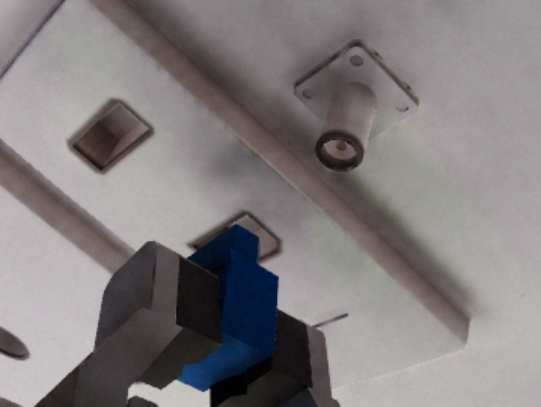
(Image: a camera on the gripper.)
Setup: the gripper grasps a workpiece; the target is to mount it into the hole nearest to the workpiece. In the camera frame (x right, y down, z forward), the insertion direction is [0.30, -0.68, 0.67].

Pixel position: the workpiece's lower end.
(225, 250)

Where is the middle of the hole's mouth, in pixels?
(236, 247)

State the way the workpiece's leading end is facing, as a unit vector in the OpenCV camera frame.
[0.08, -0.74, 0.66]

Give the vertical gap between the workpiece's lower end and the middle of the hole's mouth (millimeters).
10.9 mm

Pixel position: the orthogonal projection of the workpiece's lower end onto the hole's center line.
(220, 284)

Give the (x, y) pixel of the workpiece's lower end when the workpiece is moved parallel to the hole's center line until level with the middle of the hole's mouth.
(241, 212)

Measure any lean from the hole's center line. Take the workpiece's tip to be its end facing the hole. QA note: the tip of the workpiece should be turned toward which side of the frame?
Right

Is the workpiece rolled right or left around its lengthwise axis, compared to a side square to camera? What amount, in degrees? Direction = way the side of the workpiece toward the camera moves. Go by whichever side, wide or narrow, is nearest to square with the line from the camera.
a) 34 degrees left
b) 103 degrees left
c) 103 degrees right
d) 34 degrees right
d

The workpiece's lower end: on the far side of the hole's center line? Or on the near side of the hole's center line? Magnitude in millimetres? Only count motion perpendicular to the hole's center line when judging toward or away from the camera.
Near side, 11.6 mm

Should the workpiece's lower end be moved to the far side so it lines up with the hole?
Yes
